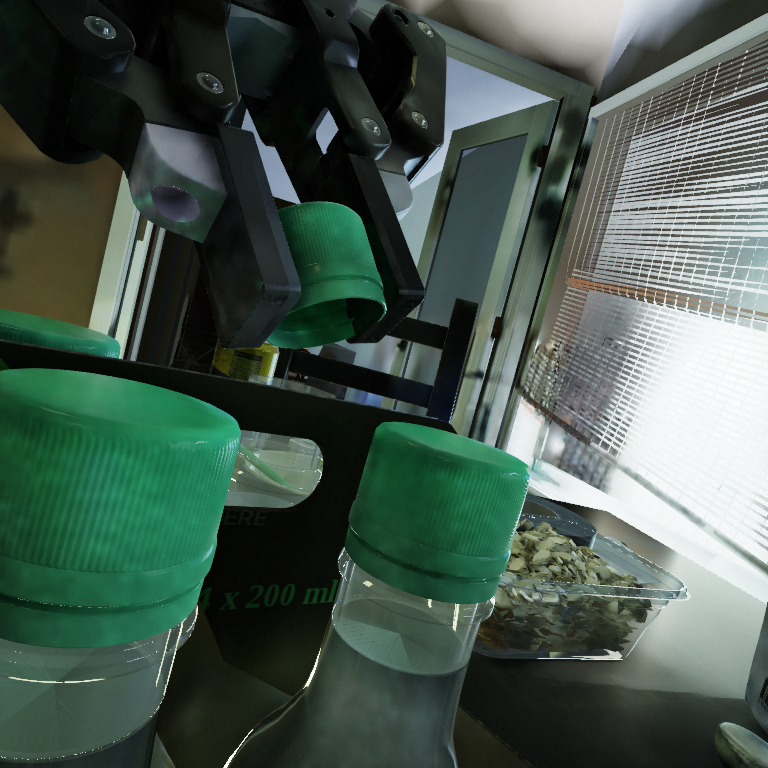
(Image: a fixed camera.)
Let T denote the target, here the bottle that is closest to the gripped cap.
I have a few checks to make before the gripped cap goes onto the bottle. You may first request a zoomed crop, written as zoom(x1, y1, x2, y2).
zoom(170, 180, 500, 510)
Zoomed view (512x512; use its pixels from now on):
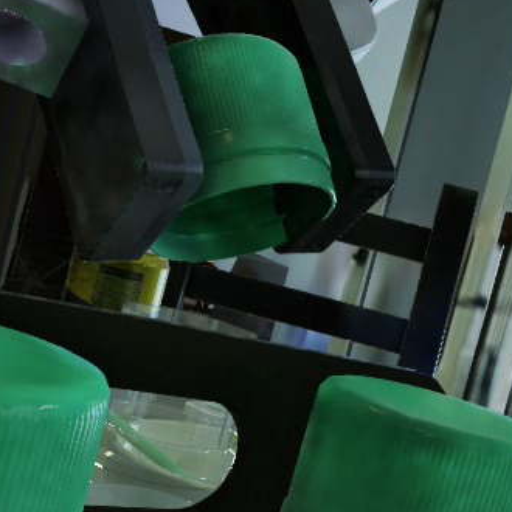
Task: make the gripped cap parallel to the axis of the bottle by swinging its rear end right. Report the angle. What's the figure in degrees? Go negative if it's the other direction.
27
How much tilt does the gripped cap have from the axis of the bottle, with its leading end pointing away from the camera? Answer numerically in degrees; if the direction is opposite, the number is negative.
-24
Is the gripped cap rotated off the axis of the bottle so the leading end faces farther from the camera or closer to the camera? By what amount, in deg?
24° closer
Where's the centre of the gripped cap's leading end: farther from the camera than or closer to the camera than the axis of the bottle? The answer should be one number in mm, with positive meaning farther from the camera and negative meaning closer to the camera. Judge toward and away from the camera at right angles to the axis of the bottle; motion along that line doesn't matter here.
-14.2
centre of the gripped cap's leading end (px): (242, 224)
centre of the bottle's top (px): (192, 320)
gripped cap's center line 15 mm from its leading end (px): (215, 121)
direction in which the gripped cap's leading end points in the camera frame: [0.26, 0.94, -0.23]
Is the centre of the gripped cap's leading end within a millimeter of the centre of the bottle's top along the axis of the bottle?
no
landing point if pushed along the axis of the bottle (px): (212, 339)
